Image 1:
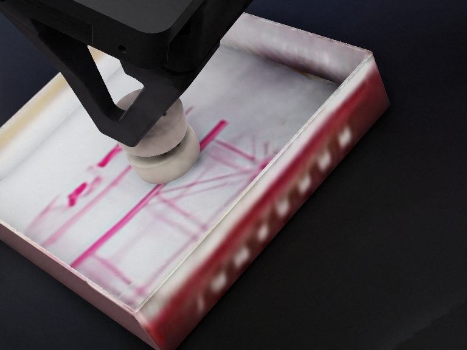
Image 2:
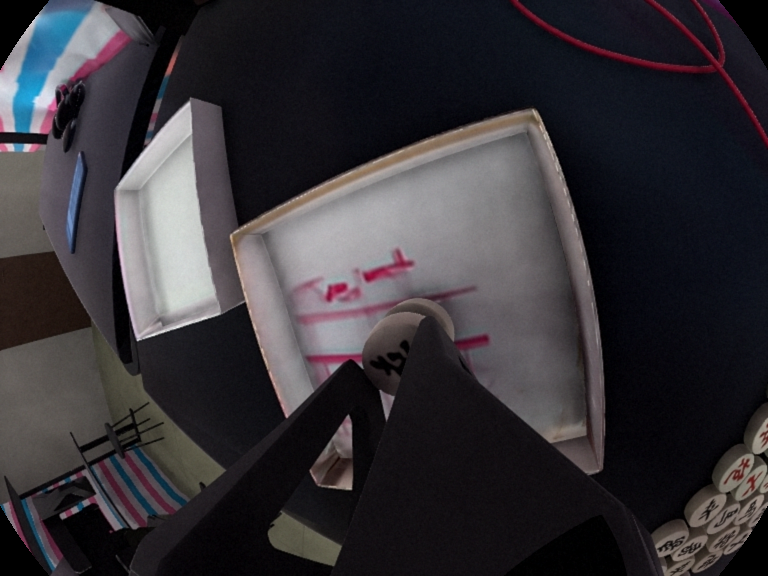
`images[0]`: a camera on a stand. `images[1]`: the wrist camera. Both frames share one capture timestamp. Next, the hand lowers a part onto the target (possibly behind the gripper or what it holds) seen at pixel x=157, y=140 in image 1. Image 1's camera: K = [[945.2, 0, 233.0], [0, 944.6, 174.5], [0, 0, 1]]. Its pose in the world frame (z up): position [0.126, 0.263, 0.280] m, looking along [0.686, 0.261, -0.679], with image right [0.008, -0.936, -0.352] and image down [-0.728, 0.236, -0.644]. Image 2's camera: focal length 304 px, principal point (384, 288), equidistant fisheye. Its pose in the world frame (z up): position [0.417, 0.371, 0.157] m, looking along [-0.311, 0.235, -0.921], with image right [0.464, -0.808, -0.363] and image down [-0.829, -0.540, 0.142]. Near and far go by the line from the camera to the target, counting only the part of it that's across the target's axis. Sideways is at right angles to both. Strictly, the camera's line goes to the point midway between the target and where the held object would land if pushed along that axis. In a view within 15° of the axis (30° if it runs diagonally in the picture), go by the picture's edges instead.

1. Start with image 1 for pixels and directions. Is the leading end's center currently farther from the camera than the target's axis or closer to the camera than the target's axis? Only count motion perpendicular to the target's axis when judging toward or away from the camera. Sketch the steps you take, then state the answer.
Image 1: leading end at (152, 131), target at (157, 140)
Image 2: leading end at (407, 348), target at (412, 340)
Let g be the gap along the axis, d the offset away from image 1's camera, and s the offset to the right in image 1
s ≈ -0.1 mm
In image 1 it looks 3.6 mm out along the axis: 0.78 g + 0.62 d = 3.6
In image 2 it looks 3.2 mm out along the axis: 0.41 g - 0.76 d - 0.5 s = 3.2
Solving: g = 5.5 mm, d = -1.2 mm
Answer: Closer

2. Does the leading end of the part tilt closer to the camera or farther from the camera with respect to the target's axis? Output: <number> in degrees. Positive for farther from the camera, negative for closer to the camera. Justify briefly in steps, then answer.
Leading end at (152, 131)
10 mm back along its center line: (146, 111)
If it were straight, that would be at (140, 112)
The difference has a component of 1.8 px closer to the camera
At about 1.68 px/mm, that's 1.8 / 1.68 = 1.1 mm
Its tail end leans asin(1.1 / 10) = 6° that way, so its leading end points farther from the camera
Answer: 6

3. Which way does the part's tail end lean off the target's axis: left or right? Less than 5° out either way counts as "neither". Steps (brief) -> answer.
Leading end at (152, 131)
10 mm back along its center line: (146, 111)
If it were straight, that would be at (140, 112)
The difference has a component of 5.6 px right
At about 2.8 px/mm, that's 5.6 / 2.8 = 2.0 mm
Its tail end leans asin(2.0 / 10) = 12° that way, so its leading end points left
Answer: Right

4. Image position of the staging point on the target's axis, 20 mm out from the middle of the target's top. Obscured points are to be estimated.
(134, 102)

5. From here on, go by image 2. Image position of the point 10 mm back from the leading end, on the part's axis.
(403, 363)

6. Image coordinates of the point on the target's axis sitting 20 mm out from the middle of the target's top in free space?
(393, 361)

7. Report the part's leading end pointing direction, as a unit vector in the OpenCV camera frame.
[0.18, -0.27, 0.95]

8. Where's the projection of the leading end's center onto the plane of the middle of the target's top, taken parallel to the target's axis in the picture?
(412, 343)

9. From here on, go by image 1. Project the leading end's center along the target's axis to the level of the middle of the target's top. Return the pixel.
(158, 141)
